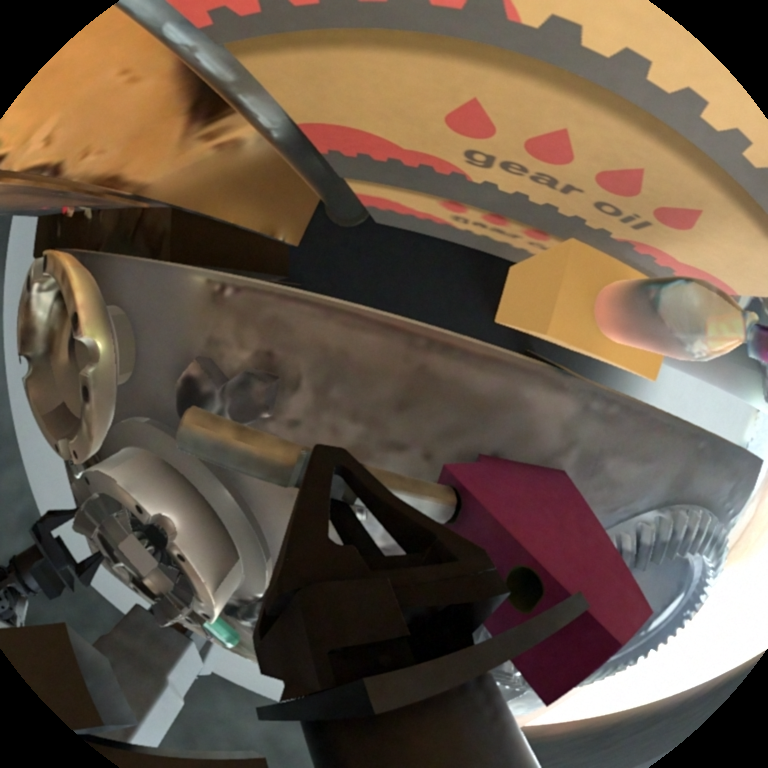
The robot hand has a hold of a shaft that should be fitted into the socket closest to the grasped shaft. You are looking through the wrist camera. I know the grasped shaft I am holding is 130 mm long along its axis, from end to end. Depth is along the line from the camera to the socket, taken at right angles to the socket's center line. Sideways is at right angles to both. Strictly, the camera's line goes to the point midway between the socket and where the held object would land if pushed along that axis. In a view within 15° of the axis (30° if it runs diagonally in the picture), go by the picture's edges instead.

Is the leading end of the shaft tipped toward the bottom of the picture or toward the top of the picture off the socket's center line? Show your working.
Leading end at [446, 505]
50 mm back along its center line: [356, 484]
If it were straight, that would be at [353, 513]
The difference has a component of 28.5 px toward the top of the picture
At about 2.19 px/mm, that's 28.5 / 2.19 = 13.0 mm
Its rear end leans asin(13.0 / 50) = 15° that way, so its leading end points toward the bottom of the picture
Answer: down
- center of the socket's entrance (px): [449, 504]
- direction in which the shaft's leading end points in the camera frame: [0.89, 0.34, 0.30]
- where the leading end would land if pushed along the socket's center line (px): [451, 504]
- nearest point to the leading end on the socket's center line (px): [443, 505]
